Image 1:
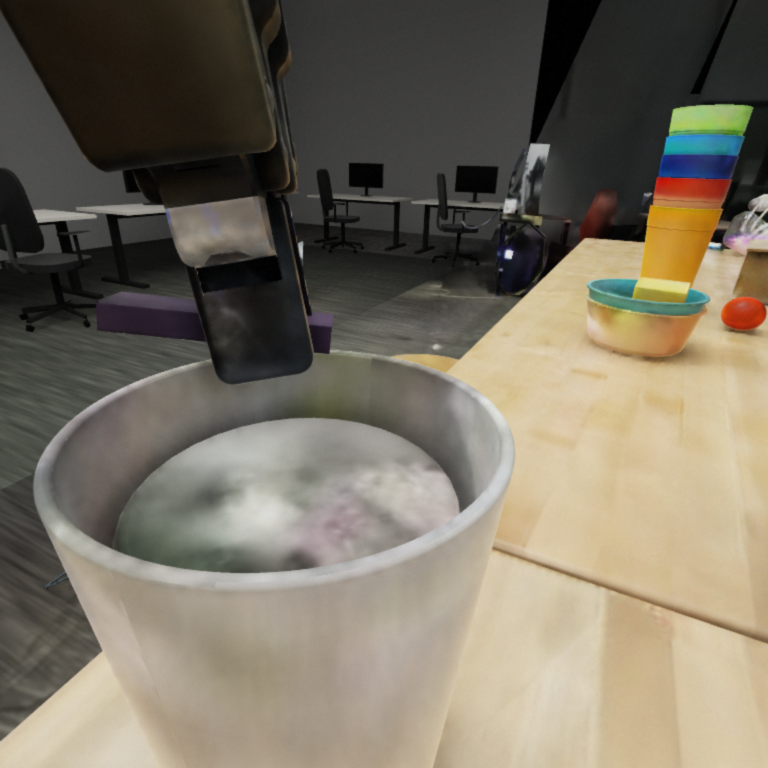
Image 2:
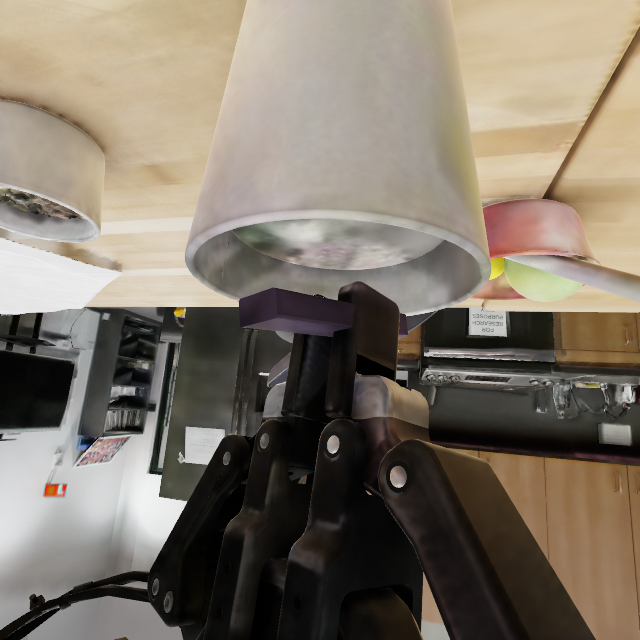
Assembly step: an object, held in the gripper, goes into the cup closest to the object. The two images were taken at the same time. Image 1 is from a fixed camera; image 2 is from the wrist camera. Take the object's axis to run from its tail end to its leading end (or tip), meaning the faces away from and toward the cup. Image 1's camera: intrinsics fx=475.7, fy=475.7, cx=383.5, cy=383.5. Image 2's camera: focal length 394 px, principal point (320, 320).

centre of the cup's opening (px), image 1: (293, 420)
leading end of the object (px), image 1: (223, 336)
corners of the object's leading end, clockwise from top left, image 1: (96, 331), (123, 318), (331, 340), (329, 355)
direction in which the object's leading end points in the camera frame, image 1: [-0.12, 0.94, 0.33]
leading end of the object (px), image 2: (333, 307)
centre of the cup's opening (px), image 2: (335, 282)
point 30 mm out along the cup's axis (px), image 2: (330, 368)
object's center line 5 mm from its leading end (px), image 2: (334, 324)
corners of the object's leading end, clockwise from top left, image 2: (238, 299), (275, 285), (406, 313), (369, 320)
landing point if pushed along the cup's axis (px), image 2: (336, 256)
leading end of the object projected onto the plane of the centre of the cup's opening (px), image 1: (229, 391)

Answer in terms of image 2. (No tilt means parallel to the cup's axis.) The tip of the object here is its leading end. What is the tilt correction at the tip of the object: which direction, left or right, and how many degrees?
Right, 7.0°

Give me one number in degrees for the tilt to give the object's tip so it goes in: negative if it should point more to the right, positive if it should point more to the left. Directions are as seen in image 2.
-7.0°

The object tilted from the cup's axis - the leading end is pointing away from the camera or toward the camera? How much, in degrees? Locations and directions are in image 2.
toward, 1.4°

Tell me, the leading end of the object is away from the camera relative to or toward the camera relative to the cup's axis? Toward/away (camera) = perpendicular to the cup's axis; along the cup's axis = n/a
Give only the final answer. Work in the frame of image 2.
toward

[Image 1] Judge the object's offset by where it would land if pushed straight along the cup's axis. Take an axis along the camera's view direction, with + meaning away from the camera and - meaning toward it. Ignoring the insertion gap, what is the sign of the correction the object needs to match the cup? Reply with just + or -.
-

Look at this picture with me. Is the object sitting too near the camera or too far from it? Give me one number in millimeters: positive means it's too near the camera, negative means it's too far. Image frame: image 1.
-20.1 mm
